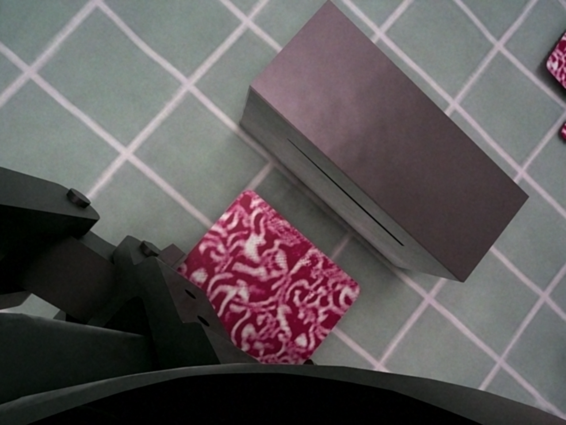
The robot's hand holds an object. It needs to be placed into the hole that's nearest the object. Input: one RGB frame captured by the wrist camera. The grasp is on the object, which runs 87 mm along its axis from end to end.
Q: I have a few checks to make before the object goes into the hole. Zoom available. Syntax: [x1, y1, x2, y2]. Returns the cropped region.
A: [150, 70, 460, 380]
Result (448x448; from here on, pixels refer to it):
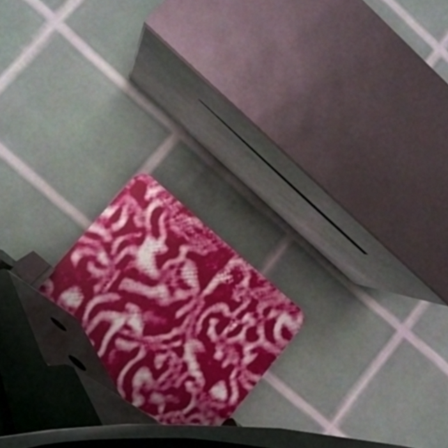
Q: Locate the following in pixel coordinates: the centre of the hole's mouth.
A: [283, 178]
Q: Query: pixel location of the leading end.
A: [227, 243]
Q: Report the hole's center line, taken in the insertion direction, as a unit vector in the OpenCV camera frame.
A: [0.65, -0.75, 0.13]
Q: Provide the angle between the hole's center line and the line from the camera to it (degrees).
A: 75
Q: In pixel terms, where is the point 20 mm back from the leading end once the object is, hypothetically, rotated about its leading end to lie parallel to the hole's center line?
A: [174, 306]
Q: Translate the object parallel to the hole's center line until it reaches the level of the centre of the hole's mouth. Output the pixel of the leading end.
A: [281, 179]
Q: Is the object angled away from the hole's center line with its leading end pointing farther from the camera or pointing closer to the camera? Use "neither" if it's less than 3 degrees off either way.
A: neither
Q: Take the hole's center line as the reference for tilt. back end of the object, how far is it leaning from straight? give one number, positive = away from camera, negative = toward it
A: -2°
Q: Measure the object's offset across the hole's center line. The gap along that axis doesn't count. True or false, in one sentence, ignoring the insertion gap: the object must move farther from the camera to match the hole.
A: False, it must not move farther from the camera.
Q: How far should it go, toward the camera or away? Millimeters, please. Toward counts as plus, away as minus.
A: +1.7 mm
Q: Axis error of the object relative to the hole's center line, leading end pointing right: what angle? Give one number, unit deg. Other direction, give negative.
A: 0
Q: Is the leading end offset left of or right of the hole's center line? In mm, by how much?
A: 0.4 mm left
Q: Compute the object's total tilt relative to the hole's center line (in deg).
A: 2
